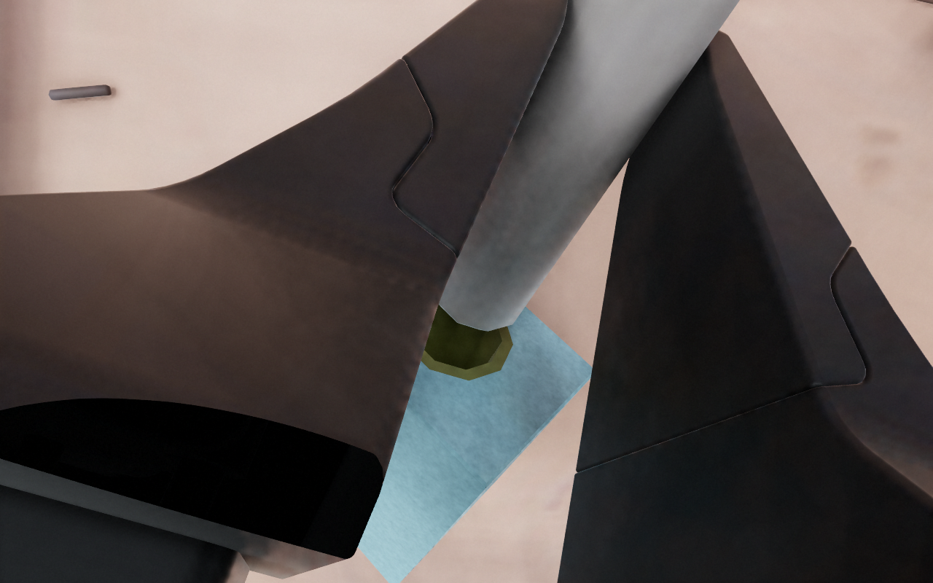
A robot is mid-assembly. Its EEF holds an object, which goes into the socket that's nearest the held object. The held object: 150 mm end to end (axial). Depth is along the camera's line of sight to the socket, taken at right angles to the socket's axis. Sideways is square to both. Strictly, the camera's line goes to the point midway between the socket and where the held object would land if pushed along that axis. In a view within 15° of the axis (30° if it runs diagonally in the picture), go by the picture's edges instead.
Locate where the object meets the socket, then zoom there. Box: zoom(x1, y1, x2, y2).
zoom(250, 0, 710, 460)
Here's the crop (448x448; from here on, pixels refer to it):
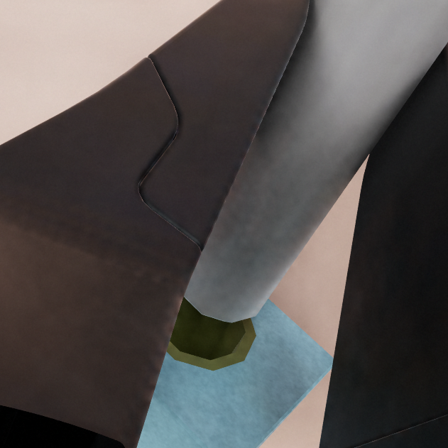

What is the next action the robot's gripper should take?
Shift the object 2.8 mm towards the camera. Then push it straight in.
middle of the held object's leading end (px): (215, 291)
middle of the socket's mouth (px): (200, 318)
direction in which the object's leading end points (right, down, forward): [-0.36, 0.62, 0.70]
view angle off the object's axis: 45°
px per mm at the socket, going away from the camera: 4.1
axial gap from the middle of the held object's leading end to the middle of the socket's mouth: 5.0 mm
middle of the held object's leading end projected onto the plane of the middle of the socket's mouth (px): (205, 308)
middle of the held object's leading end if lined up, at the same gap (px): (209, 301)
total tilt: 1°
